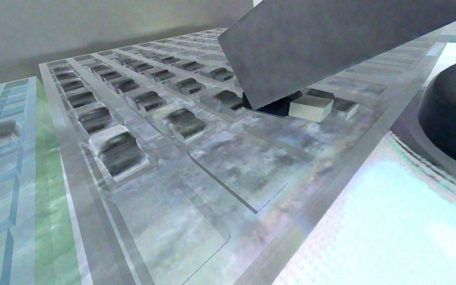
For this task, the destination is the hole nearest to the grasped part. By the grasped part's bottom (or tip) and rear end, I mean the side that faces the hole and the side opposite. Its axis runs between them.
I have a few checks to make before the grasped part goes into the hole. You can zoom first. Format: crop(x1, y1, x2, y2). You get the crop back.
crop(200, 0, 410, 210)
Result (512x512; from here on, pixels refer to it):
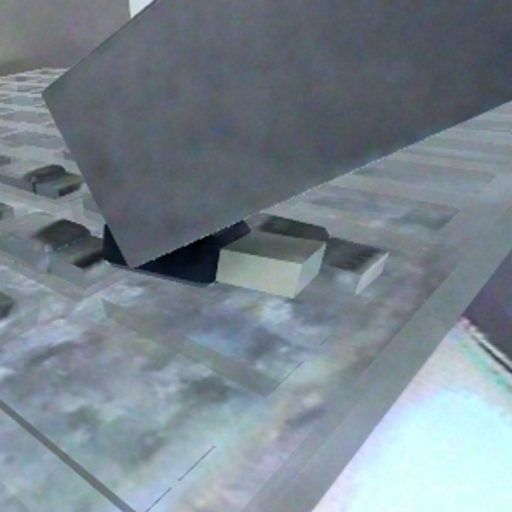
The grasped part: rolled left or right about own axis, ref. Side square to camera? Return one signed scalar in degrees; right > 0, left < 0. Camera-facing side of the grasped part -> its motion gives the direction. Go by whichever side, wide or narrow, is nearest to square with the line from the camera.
-22
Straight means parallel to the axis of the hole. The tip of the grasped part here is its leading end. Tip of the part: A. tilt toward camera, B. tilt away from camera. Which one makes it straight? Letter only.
B
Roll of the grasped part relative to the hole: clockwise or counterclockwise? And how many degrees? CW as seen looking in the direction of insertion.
Counterclockwise, 9 degrees
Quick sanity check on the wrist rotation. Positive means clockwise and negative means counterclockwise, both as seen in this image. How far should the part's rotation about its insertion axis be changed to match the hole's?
9°
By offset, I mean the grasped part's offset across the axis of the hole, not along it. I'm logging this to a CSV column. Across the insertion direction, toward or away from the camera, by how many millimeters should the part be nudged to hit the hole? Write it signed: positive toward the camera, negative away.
-2.6
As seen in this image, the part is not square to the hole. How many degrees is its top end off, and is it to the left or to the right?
2 degrees, to the right
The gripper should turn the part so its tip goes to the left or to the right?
So the tip goes to the right.
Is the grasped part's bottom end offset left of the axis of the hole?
Yes
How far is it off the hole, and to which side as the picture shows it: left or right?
1.8 mm to the left
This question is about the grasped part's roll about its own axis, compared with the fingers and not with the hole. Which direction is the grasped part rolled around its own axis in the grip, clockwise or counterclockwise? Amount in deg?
Clockwise, 18 degrees
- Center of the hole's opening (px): [210, 304]
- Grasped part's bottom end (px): [202, 272]
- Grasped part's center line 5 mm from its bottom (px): [206, 239]
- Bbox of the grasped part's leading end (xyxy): [103, 247, 315, 305]
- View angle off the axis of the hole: 58 degrees
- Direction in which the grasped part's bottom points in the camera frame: [0.00, 0.88, 0.48]
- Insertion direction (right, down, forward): [0.08, 0.79, 0.60]
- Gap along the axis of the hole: 7.3 mm
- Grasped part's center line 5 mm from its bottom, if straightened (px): [205, 241]
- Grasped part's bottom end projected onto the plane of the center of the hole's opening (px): [197, 312]
